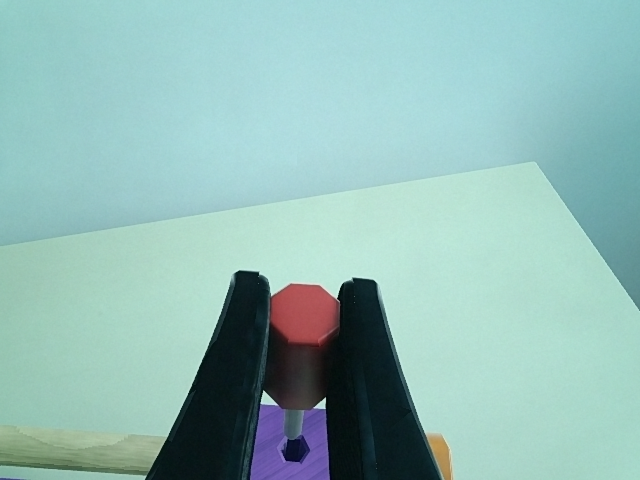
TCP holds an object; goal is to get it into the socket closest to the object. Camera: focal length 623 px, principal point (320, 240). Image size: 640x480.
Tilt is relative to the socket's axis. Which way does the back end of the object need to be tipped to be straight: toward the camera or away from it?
The back end needs to be tipped toward the camera.

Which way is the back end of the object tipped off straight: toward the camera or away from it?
The back end is tipped away from the camera.

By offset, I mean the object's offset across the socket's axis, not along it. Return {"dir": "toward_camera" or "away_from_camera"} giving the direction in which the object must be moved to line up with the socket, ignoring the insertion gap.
{"dir": "away_from_camera"}

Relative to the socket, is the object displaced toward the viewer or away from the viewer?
Toward the viewer

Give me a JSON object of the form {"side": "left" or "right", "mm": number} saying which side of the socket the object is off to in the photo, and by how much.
{"side": "left", "mm": 1}

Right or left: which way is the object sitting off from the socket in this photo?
left

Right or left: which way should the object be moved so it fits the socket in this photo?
right
